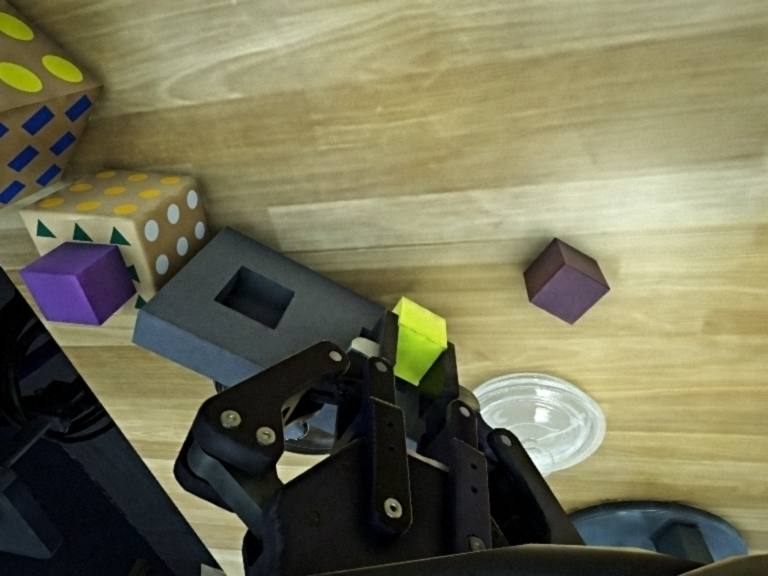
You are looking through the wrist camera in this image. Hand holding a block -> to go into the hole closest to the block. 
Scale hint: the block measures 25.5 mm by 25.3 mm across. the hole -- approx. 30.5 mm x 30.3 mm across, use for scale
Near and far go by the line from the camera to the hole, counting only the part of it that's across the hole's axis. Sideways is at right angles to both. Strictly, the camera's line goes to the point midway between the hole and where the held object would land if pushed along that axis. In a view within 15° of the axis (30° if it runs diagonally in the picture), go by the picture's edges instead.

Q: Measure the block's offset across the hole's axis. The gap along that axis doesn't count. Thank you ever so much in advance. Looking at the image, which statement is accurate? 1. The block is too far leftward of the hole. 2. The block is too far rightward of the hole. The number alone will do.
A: 2

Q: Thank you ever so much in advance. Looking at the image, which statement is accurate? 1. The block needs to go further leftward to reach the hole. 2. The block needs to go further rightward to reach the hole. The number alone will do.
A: 1

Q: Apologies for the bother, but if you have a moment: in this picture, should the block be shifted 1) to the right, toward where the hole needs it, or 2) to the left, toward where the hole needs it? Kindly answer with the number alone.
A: 2

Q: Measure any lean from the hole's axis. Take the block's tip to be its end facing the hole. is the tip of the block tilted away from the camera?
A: no

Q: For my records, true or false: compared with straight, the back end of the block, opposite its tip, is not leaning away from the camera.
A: False
